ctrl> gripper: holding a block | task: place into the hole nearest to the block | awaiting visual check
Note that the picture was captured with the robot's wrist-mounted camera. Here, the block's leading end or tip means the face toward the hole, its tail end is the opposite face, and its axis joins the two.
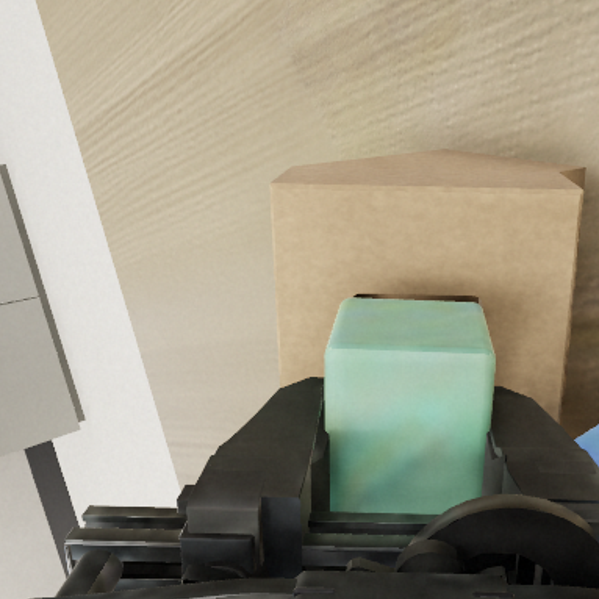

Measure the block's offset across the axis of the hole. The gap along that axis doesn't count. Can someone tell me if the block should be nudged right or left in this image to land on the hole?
It should be nudged right.
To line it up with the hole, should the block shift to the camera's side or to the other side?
the other side
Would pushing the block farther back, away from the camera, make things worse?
No
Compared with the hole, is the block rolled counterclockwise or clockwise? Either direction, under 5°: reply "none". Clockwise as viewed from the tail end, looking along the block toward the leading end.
none
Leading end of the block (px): (407, 426)
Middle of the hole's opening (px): (414, 413)
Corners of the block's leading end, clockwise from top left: (340, 295), (484, 300), (466, 541), (340, 536)
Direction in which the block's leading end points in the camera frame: [0.01, -0.37, 0.93]
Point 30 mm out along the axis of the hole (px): (413, 477)
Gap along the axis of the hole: 15 mm
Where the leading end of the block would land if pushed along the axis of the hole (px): (408, 397)
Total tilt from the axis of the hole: 0°
